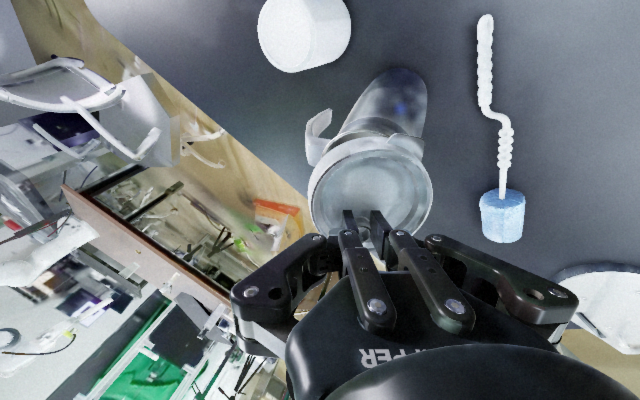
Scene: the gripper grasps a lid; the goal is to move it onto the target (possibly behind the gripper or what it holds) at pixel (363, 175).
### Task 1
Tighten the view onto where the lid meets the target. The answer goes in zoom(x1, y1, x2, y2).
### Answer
zoom(290, 80, 480, 270)
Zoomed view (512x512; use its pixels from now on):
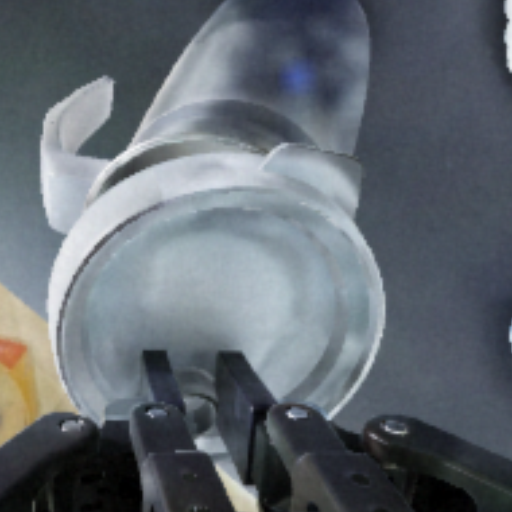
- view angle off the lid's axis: 30°

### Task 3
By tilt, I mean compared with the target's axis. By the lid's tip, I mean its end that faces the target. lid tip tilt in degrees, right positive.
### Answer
-18

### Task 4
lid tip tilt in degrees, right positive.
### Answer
-18
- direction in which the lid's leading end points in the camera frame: [0.01, -0.49, 0.87]
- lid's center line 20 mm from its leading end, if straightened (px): [188, 351]

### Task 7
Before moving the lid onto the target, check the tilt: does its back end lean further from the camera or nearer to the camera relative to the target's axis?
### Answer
nearer

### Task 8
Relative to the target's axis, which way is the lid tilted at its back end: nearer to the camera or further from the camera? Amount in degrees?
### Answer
nearer, 15°

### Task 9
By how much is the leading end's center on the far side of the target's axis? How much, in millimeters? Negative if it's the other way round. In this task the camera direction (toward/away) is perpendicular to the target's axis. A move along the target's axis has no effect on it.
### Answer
2.1

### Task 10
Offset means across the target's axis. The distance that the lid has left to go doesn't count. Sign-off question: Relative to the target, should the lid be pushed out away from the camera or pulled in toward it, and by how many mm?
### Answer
In toward the camera, 2.1 mm
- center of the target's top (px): [197, 258]
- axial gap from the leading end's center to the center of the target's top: 20.6 mm
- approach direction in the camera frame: [0.36, -0.61, 0.71]
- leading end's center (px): [204, 308]
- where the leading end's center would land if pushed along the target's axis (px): [217, 271]
